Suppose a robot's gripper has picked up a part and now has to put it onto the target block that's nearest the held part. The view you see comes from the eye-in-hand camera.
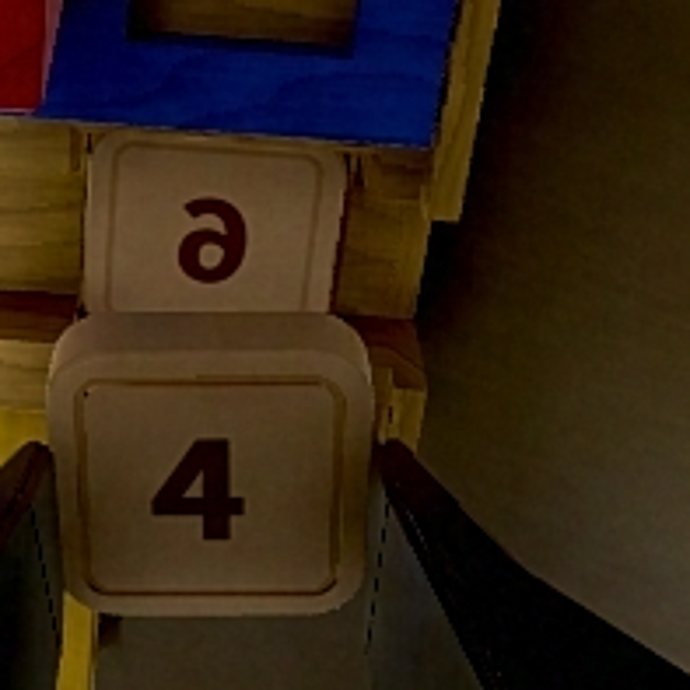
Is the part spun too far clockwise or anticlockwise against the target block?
anticlockwise
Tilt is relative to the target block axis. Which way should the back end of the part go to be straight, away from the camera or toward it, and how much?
Away from the camera, 4 degrees.
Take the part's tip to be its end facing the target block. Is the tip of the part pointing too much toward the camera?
No
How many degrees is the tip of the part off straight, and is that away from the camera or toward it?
4°, away from the camera
